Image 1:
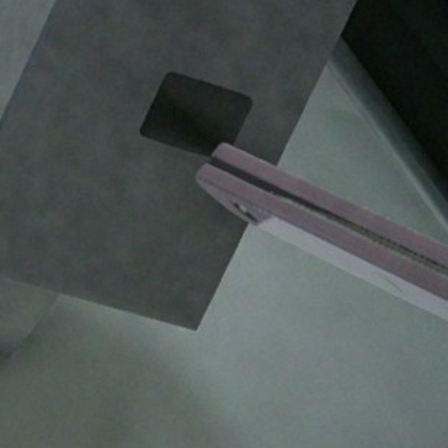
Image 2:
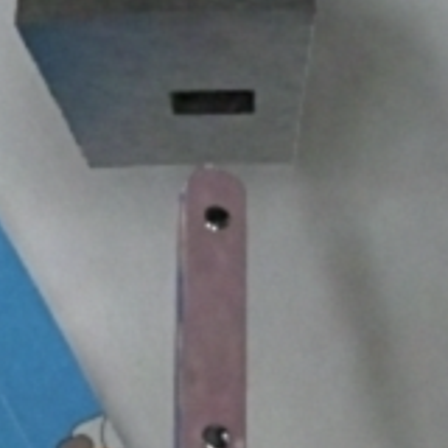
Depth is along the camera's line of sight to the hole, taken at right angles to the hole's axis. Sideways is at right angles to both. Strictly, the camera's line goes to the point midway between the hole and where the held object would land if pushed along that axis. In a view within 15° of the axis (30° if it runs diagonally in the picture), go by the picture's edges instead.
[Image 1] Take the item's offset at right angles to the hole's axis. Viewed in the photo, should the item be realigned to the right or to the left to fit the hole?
Right

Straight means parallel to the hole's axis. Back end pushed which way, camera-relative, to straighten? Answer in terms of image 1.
Away from the camera.

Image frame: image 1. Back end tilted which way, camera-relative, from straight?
Toward the camera.

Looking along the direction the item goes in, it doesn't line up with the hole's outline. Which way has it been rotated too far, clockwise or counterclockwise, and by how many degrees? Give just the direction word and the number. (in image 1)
clockwise 21

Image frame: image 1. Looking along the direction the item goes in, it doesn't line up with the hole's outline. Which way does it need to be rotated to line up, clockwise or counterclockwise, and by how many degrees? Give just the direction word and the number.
counterclockwise 21

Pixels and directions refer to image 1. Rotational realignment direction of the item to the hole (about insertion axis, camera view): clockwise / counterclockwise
counterclockwise

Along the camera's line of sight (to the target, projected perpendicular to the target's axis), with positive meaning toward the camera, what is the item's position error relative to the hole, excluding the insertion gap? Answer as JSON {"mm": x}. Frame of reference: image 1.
{"mm": -1}

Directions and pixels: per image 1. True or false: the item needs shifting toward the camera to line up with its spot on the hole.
True

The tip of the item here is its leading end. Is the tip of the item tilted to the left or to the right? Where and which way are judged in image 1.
The tip is tilted to the left.

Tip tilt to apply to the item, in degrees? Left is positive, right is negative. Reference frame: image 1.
-11°

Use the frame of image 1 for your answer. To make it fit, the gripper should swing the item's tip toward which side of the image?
Right
